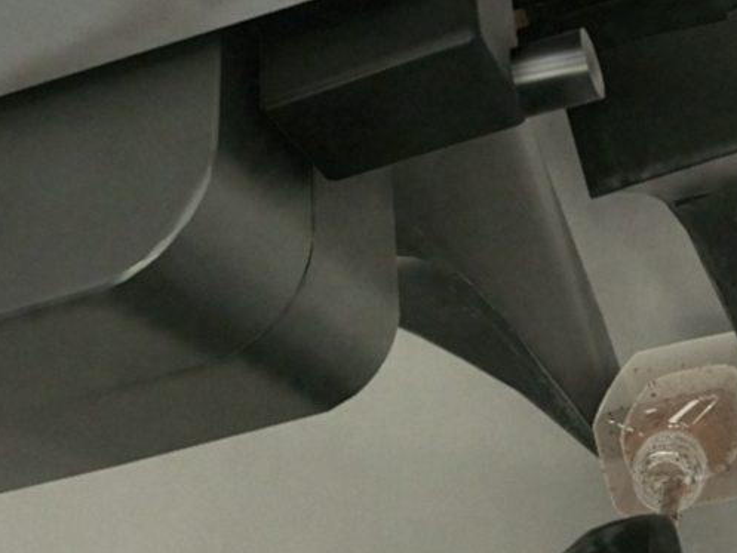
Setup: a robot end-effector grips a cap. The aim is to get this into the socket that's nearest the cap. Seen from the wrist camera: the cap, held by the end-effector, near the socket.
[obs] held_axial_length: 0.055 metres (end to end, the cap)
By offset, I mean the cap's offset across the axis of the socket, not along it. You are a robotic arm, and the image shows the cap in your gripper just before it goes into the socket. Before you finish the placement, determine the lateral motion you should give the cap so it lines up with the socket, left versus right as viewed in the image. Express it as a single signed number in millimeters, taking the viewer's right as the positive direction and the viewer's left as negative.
-1.7 mm

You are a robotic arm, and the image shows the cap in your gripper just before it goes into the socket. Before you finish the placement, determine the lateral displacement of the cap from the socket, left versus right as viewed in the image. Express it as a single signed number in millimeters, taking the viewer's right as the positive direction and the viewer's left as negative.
+1.7 mm

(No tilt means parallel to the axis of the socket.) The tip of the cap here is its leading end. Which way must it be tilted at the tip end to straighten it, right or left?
right

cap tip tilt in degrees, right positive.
-3

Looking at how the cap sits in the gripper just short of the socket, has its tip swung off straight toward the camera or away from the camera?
Its tip has swung 5° toward the camera.

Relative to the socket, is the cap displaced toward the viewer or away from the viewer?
Toward the viewer

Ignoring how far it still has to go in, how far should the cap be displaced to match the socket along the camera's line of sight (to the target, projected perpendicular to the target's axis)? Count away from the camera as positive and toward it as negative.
+0.8 mm

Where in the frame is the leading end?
(677, 484)

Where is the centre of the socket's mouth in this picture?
(666, 481)

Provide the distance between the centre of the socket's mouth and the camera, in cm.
18.2 cm

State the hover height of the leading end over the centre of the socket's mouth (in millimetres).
1.3

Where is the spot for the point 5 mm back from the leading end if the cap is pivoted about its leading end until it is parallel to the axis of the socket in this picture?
(672, 497)

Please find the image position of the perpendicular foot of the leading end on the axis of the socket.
(665, 485)

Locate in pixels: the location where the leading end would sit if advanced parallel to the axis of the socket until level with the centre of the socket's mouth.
(678, 480)
